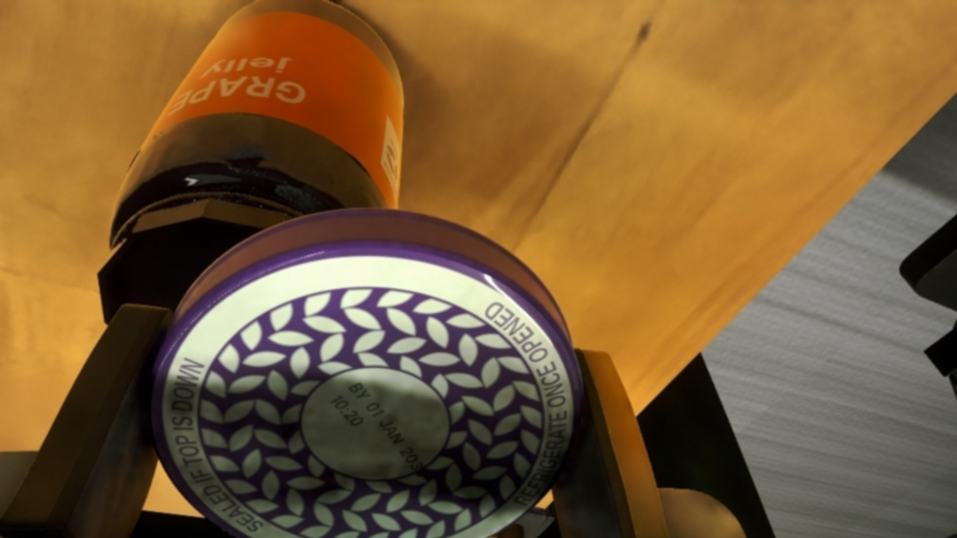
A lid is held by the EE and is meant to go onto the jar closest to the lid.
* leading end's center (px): (377, 392)
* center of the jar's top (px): (236, 319)
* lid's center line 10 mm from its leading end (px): (375, 434)
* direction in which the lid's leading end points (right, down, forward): [-0.11, -0.50, 0.86]
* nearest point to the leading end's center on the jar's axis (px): (187, 473)
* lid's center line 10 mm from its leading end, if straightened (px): (374, 444)
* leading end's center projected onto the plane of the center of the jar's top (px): (388, 241)

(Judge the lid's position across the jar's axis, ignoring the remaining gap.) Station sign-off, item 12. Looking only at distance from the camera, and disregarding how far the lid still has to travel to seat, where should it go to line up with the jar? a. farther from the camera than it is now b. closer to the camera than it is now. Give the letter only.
a

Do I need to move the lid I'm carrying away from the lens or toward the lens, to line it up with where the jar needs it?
I need to move it away from the lens.

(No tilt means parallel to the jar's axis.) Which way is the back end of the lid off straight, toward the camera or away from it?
Toward the camera, by 12.9°.

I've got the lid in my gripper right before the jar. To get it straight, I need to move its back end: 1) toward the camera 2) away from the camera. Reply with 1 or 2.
2

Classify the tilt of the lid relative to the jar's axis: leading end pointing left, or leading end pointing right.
right

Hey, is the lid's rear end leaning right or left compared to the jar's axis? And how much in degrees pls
left, 1.5°
